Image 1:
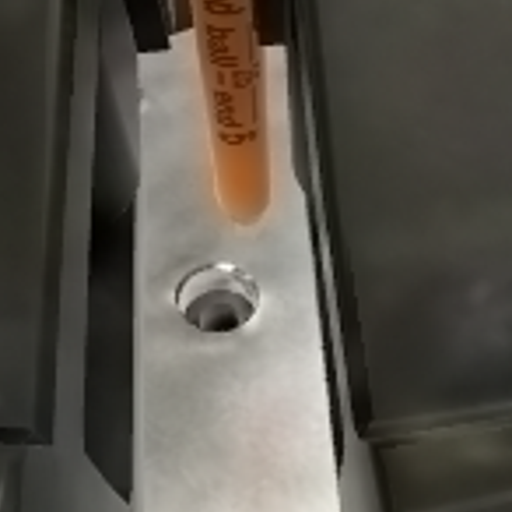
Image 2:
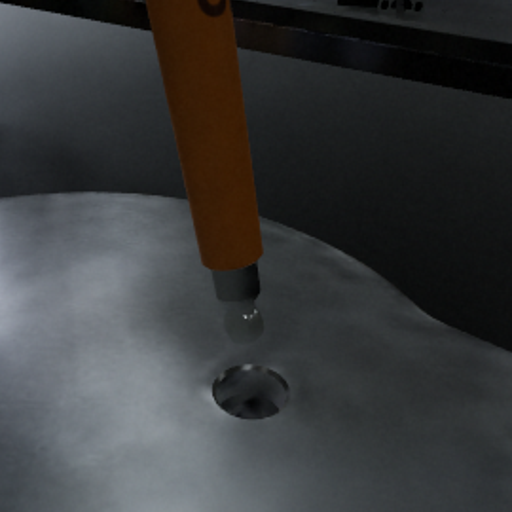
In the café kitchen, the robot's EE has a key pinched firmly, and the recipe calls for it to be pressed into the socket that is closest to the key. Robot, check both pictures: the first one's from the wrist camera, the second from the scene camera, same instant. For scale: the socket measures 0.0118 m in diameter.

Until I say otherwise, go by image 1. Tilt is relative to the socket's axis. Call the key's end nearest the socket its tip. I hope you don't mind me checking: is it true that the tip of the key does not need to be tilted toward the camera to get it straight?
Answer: No

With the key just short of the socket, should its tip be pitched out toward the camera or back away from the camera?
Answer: Out toward the camera

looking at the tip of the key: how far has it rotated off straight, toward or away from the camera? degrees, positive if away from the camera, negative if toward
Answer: +14.3°

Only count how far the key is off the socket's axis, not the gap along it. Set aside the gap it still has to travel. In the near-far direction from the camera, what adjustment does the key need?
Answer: Move it nearer the camera.

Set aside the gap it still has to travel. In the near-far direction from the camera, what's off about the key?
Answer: It's too far from the camera.

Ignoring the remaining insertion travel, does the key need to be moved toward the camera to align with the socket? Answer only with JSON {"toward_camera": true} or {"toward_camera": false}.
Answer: {"toward_camera": true}

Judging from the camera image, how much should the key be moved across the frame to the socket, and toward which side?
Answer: 5.5 mm toward the left

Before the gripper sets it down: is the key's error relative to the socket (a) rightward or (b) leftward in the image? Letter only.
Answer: a

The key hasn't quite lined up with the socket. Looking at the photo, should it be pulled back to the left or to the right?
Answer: It should be pulled back to the left.
